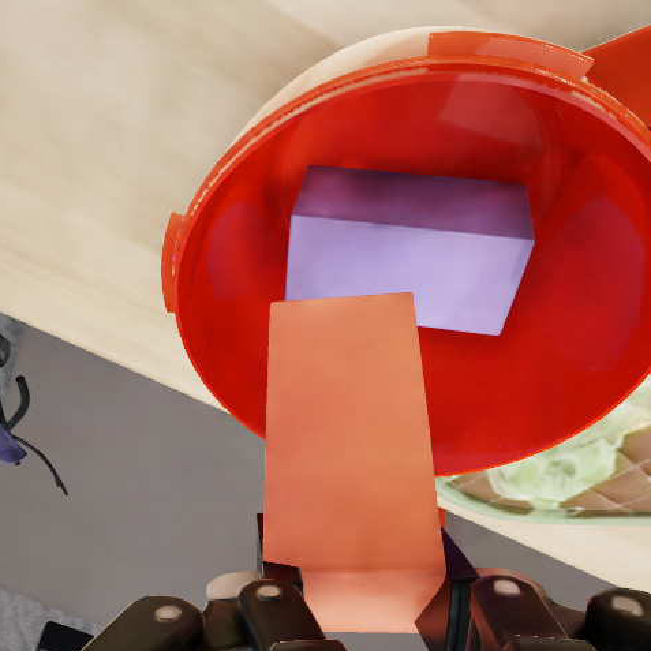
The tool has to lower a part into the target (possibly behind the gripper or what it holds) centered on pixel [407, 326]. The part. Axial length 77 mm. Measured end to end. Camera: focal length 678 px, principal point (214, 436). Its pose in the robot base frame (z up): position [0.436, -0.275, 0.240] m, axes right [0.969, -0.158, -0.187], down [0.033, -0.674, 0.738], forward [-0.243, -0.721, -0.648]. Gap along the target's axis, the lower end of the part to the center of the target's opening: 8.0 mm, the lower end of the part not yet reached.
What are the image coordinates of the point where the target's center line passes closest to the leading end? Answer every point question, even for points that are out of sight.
(407, 345)

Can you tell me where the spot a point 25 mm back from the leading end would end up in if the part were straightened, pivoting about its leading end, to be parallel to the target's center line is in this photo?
(334, 404)

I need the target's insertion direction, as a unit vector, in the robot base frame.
[0.00, 0.00, -1.00]

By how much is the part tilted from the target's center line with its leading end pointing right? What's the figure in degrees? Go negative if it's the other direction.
-6

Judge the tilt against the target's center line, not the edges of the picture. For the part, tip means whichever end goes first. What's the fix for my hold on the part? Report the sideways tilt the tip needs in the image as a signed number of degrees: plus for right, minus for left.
6°

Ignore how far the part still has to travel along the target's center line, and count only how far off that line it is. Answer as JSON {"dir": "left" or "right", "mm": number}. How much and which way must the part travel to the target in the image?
{"dir": "right", "mm": 18.1}

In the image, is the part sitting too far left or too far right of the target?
Left

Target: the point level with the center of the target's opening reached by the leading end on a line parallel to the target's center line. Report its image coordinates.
(342, 324)

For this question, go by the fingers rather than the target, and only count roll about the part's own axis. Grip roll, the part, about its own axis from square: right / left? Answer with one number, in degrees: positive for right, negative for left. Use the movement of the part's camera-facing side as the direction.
-9

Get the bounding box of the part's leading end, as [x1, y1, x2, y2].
[269, 290, 413, 385]

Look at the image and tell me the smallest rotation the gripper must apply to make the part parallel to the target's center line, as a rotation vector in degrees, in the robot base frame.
[-9, -6, 0]

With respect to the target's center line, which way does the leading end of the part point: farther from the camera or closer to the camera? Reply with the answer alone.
closer
